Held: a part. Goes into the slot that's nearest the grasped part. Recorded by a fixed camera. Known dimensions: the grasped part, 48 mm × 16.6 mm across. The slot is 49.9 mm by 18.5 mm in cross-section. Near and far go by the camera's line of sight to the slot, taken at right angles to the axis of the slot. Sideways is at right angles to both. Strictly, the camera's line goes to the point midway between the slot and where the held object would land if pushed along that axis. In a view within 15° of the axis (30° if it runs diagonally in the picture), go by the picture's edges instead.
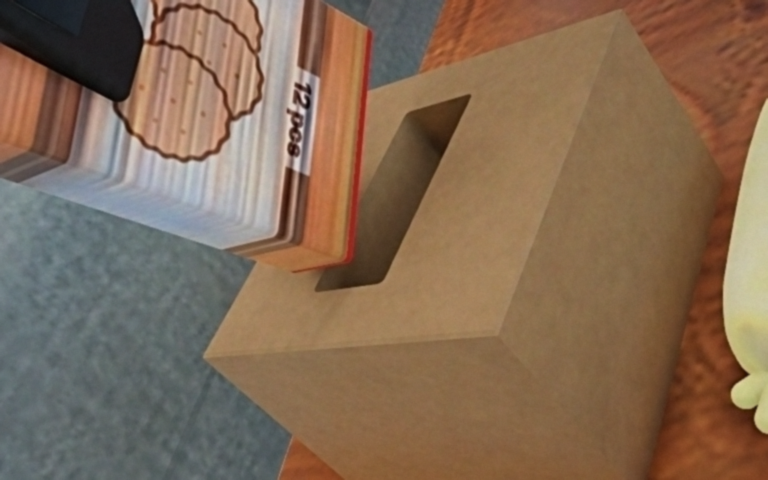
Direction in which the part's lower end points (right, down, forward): [0.69, 0.27, 0.68]
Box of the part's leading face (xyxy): [294, 28, 375, 275]
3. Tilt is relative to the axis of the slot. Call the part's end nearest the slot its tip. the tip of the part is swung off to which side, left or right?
right
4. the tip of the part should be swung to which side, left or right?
left
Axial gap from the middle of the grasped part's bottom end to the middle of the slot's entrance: 12.9 mm
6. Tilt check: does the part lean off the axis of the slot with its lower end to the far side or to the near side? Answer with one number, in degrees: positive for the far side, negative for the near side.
16
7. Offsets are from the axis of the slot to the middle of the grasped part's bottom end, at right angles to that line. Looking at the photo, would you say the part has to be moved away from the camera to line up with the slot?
No
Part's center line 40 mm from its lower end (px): x=162, y=72
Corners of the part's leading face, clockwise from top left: x=317, y=52, x=375, y=28, x=354, y=263, x=294, y=275
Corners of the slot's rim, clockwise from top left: x=406, y=112, x=473, y=92, x=382, y=283, x=312, y=292
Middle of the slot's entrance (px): x=395, y=189
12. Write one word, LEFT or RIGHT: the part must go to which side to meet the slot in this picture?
RIGHT
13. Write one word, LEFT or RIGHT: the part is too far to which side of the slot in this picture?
LEFT
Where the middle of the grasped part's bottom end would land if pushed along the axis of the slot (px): x=373, y=194
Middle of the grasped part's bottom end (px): x=334, y=150
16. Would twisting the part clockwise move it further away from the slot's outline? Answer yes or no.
No
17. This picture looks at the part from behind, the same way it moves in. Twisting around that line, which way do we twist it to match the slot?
Clockwise.
